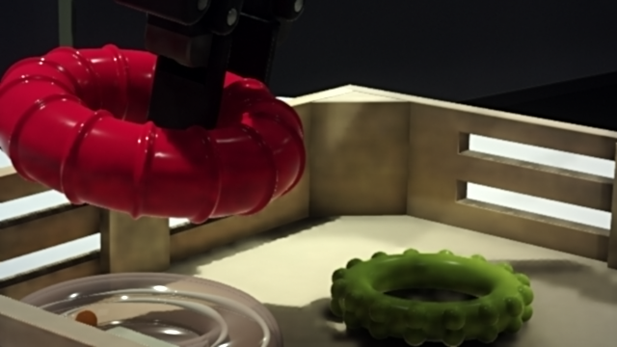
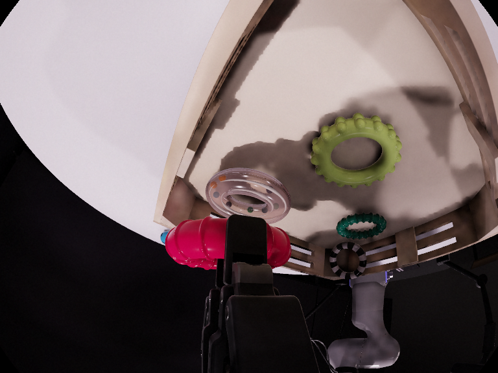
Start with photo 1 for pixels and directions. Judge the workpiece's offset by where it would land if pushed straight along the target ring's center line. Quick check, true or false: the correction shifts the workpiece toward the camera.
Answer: True
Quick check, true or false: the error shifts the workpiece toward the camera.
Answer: False
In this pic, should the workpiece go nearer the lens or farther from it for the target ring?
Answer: Nearer
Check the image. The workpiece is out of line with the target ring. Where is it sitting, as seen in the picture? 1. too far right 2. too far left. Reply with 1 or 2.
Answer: 1
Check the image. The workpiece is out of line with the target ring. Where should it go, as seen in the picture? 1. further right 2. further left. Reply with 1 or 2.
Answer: 2
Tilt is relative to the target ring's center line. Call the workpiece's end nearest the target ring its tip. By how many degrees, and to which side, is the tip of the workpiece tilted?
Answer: 9° to the left
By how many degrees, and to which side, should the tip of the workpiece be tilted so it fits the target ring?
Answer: 9° to the right
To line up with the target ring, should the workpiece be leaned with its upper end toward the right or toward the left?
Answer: Its upper end should be leaned toward the left.
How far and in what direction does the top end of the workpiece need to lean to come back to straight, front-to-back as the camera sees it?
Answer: 7° away from the camera
